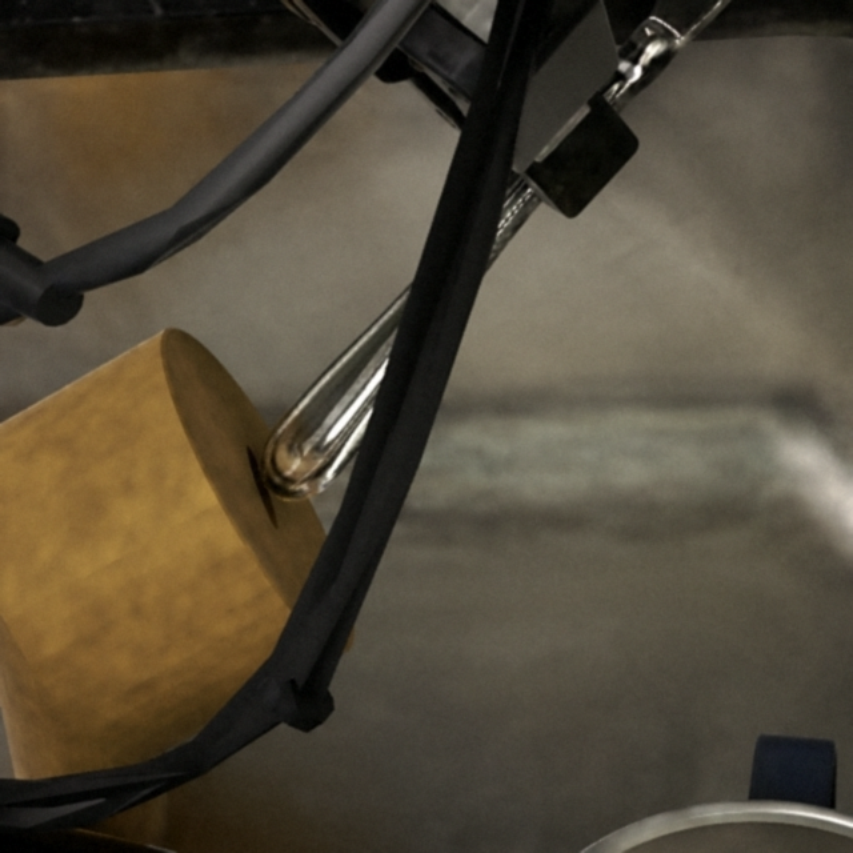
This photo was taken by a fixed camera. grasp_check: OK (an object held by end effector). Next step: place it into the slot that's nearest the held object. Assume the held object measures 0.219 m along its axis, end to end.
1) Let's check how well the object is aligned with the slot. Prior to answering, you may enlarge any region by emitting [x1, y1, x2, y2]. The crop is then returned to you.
[190, 280, 500, 590]
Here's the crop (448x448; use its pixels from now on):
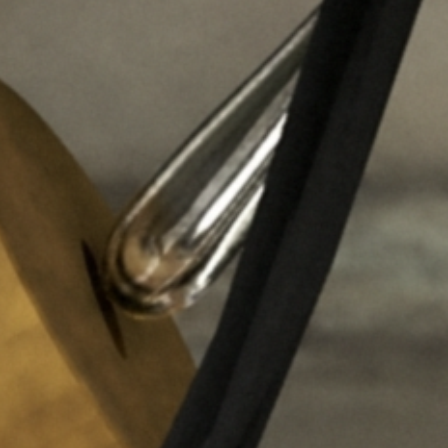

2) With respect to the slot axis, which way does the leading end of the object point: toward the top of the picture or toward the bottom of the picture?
Down

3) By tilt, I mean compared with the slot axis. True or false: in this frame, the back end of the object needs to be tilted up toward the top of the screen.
False

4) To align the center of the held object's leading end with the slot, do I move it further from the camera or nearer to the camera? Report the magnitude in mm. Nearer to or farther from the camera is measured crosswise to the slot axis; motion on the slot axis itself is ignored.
Further, 3.1 mm

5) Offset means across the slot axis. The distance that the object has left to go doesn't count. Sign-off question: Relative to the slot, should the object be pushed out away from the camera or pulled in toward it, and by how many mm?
Out away from the camera, 3.1 mm

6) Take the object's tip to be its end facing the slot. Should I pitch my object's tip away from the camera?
Yes.

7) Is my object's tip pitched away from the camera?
No.
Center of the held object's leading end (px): (115, 304)
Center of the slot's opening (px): (103, 299)
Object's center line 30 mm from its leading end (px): (255, 140)
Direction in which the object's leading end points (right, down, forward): [-0.65, 0.76, 0.05]
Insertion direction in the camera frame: [-0.86, 0.48, 0.15]
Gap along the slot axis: 1.7 mm
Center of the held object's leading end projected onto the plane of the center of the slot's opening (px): (104, 310)
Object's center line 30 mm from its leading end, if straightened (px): (302, 200)
